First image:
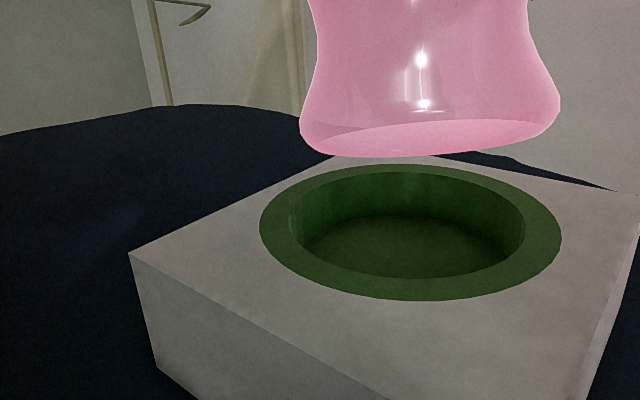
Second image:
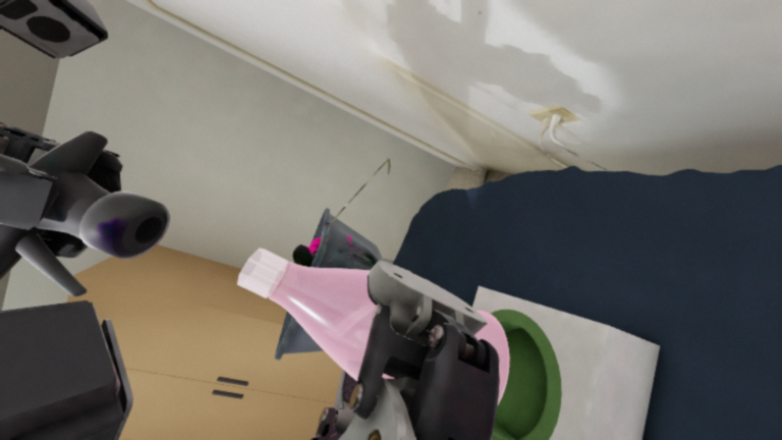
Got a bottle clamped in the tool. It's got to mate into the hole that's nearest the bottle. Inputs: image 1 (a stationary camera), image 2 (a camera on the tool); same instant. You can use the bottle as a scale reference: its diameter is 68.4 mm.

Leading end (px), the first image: [423, 135]
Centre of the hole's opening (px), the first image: [402, 213]
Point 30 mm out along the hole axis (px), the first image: [405, 117]
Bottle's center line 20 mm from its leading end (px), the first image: [419, 61]
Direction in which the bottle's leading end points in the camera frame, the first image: [0.11, 0.96, 0.26]
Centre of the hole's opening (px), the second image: [501, 374]
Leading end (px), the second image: [476, 367]
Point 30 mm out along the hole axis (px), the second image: [465, 364]
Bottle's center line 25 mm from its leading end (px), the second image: [442, 352]
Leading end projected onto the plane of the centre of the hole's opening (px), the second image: [506, 375]
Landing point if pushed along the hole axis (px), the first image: [419, 215]

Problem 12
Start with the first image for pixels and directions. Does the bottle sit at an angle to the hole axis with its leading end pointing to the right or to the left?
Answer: Right

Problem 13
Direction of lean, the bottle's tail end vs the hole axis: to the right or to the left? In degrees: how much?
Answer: 6° left

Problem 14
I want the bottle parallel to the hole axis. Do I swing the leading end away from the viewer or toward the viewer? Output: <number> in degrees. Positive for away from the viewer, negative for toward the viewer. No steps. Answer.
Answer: 9

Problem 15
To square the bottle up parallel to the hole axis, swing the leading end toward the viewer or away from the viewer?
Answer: Away

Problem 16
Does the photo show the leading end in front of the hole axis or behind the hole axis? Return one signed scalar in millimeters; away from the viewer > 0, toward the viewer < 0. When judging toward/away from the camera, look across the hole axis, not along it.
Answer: -0.9

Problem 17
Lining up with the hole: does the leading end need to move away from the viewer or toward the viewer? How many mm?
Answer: 0.9 mm away
